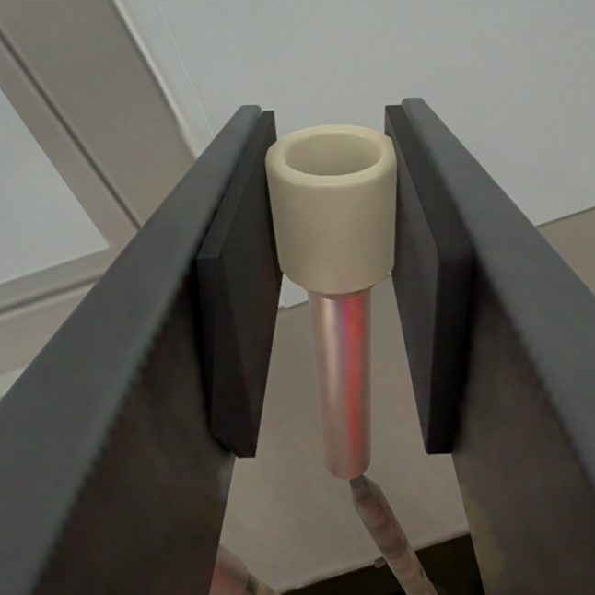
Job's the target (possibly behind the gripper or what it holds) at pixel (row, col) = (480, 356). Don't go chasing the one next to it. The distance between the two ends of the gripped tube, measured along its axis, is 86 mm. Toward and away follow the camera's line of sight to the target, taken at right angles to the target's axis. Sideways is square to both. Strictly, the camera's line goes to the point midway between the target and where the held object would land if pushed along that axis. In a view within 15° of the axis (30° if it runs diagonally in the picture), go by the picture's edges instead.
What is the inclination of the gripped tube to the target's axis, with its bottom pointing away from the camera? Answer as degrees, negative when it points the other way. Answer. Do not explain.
0
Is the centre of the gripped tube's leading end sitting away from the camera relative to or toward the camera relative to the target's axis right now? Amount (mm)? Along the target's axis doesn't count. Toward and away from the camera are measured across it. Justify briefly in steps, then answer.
Bottom at (347, 456), target at (356, 480)
Gap along the axis ≈ 5.6 mm
Pushed straight on, it lands at (352, 465)
Its miss has a component of 14.9 px away from the camera
Scale that way ≈ 3.81 px/mm
Offset = 14.9 / 3.81 = 3.9 mm
Answer: away, 3.9 mm
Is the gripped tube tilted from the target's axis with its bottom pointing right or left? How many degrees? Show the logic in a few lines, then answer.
Bottom at (347, 456)
50 mm back along its center line: (340, 316)
If it were straight, that would be at (285, 345)
The difference has a component of 62.7 px right
At about 5.16 px/mm, that's 62.7 / 5.16 = 12.2 mm
Its tail end leans asin(12.2 / 50) = 14° that way, so its bottom points left
Answer: left, 14°
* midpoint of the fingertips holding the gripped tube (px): (334, 177)
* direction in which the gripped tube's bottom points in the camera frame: [0.04, 0.83, 0.56]
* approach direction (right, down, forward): [0.25, 0.73, 0.64]
